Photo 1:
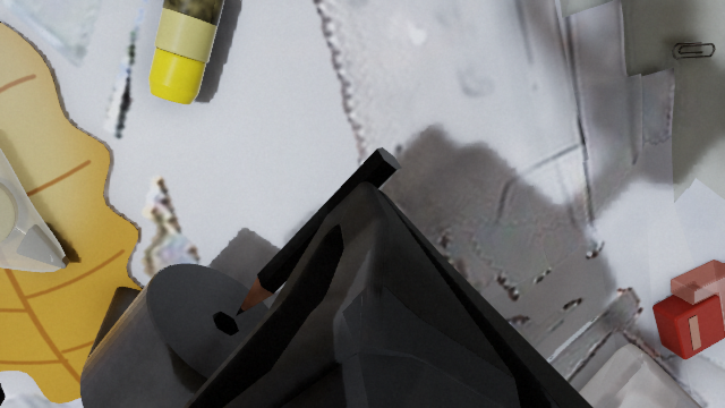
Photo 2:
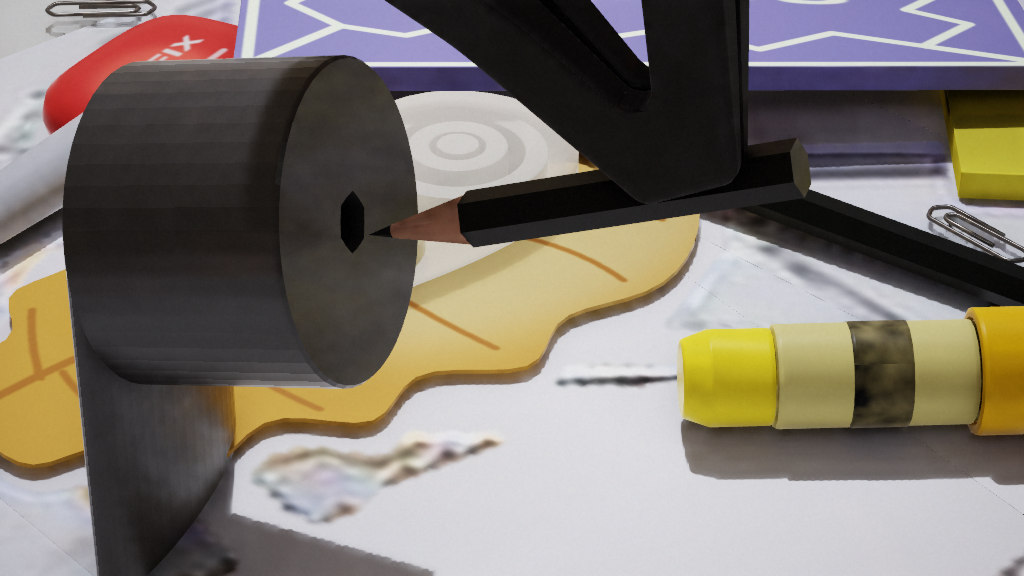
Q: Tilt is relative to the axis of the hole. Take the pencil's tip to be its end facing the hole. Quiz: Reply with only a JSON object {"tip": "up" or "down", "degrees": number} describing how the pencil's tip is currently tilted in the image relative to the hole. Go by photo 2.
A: {"tip": "down", "degrees": 8}
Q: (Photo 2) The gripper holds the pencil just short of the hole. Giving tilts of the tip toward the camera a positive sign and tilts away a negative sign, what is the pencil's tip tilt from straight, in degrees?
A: -4°
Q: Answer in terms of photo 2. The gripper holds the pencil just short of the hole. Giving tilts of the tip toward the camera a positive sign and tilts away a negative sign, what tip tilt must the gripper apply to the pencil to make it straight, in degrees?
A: +4°
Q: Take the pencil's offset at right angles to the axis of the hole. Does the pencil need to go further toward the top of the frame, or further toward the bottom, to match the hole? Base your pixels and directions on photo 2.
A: Further toward the top
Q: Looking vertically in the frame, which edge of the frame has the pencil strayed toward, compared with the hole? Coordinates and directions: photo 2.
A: The bottom edge
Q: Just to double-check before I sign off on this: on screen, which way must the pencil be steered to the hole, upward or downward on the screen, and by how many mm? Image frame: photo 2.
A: Upward, 2 mm
